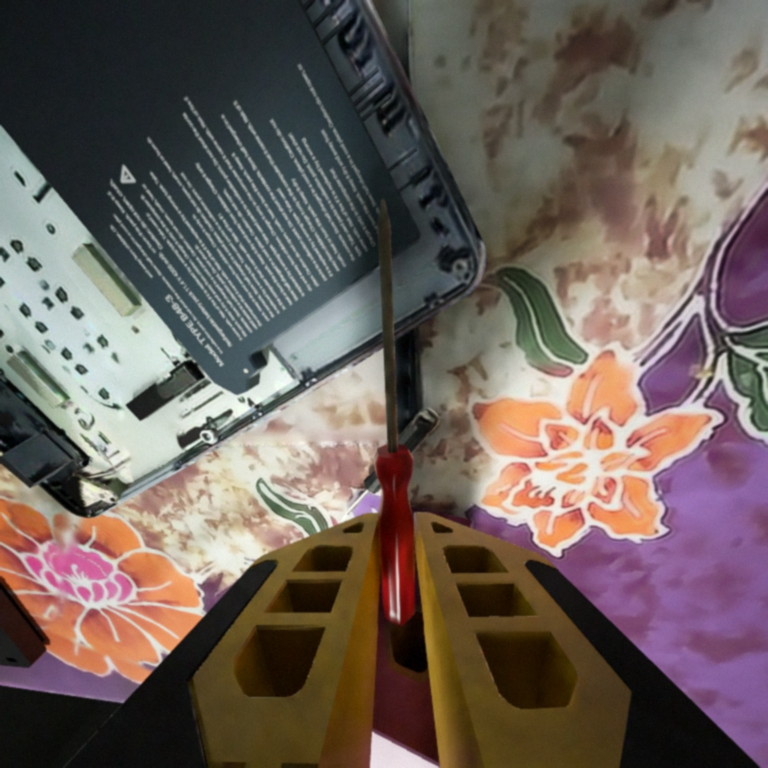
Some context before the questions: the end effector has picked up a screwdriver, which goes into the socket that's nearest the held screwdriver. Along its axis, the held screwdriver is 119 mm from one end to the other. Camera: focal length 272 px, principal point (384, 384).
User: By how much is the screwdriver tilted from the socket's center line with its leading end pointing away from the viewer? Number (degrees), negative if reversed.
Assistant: -6

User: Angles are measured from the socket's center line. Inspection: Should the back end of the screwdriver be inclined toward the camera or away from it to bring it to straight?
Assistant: The back end should be inclined 6° toward the camera.

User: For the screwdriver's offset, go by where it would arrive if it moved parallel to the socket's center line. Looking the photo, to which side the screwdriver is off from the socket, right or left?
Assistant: Left

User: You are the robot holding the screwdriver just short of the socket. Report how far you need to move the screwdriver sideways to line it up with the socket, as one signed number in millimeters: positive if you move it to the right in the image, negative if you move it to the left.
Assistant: +4.4 mm

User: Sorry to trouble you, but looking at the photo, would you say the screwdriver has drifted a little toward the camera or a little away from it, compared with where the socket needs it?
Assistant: away

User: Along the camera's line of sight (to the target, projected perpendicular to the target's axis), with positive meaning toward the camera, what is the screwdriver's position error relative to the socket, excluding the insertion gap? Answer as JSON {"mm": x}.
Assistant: {"mm": -3.1}

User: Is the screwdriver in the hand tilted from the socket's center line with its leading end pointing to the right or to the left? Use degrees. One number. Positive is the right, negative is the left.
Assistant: -1

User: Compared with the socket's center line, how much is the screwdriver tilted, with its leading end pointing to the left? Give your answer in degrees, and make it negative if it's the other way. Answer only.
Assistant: 1
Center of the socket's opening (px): (414, 638)
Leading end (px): (399, 613)
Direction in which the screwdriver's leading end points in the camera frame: [0.04, 0.97, 0.24]
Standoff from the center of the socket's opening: 7.0 mm
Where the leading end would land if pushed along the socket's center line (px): (400, 627)
